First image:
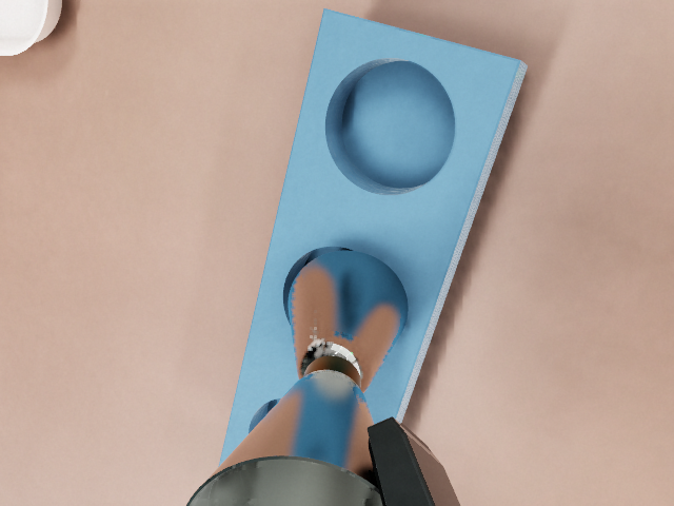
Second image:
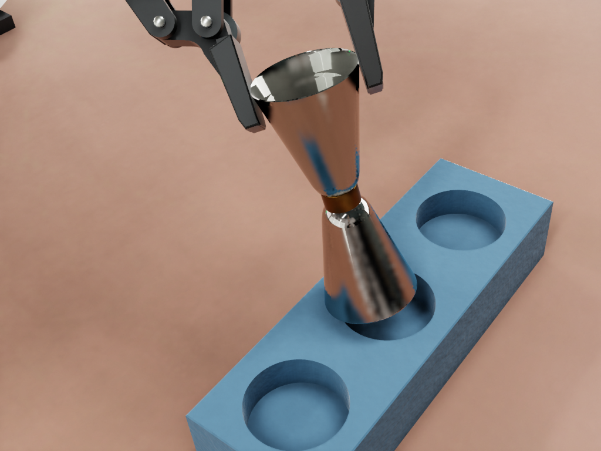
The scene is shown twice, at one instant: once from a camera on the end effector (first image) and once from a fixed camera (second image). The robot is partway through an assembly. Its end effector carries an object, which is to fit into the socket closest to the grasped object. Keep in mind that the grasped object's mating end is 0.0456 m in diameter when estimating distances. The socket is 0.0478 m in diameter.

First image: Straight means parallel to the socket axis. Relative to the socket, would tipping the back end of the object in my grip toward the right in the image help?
No
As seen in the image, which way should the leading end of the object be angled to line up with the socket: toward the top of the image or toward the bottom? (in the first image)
bottom
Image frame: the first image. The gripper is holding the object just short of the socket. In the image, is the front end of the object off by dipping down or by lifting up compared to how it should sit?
up
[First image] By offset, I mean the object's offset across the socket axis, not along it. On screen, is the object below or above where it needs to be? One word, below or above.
above
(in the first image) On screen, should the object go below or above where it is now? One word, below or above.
below
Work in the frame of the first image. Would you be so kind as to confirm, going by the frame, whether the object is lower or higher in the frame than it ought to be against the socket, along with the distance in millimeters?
Higher, 3 mm
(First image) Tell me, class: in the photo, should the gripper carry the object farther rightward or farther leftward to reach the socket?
It should carry it farther leftward.
